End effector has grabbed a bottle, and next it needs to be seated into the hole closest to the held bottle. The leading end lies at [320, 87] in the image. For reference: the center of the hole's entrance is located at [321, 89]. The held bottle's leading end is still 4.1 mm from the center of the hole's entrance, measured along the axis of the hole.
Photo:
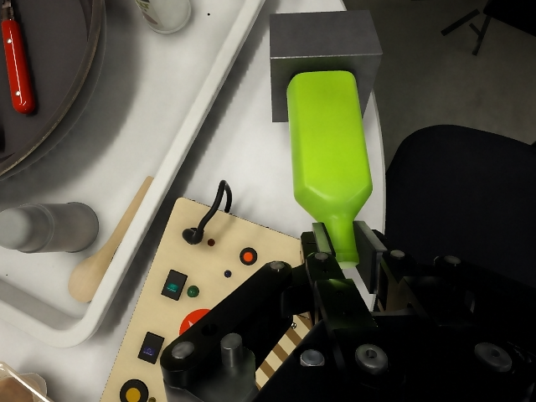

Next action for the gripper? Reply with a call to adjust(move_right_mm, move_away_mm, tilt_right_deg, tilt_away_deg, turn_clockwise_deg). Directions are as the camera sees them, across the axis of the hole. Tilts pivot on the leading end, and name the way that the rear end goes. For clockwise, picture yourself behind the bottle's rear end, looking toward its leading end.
adjust(0.7, 5.4, 1, -8, 0)
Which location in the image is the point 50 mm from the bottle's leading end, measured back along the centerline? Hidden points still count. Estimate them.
[328, 153]
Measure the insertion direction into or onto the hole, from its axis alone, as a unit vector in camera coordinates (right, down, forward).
[0.00, -0.86, 0.51]
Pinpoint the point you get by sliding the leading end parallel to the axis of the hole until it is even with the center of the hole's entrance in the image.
[320, 83]
